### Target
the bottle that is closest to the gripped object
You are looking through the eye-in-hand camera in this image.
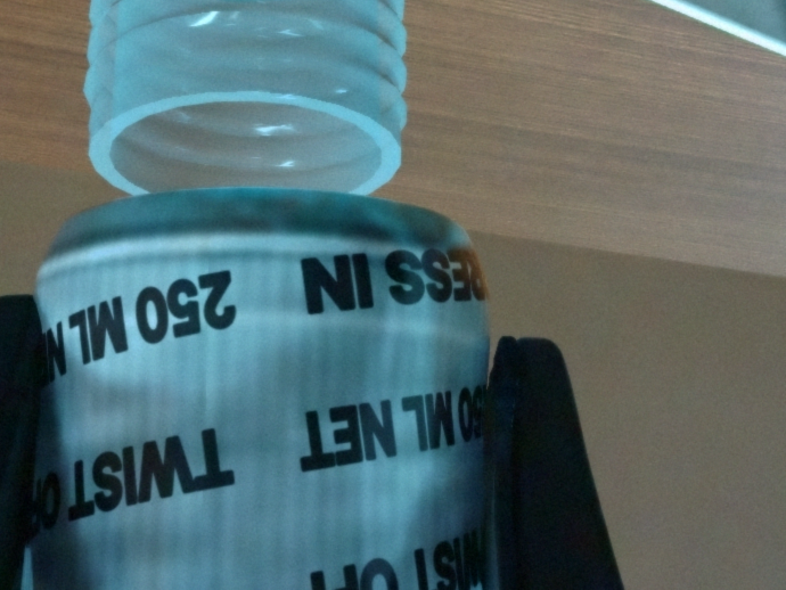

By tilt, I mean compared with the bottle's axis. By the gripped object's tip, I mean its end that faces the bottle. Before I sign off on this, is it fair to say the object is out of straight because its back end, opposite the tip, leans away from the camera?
Yes
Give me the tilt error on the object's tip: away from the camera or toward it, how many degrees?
Toward the camera, 8°
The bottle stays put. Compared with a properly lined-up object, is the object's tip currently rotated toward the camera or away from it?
The tip is rotated 8° toward the camera.
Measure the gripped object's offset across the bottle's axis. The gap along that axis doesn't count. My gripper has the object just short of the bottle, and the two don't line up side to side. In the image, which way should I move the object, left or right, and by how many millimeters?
Left, 2 mm
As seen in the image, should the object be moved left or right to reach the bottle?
Left
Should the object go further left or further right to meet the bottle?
left
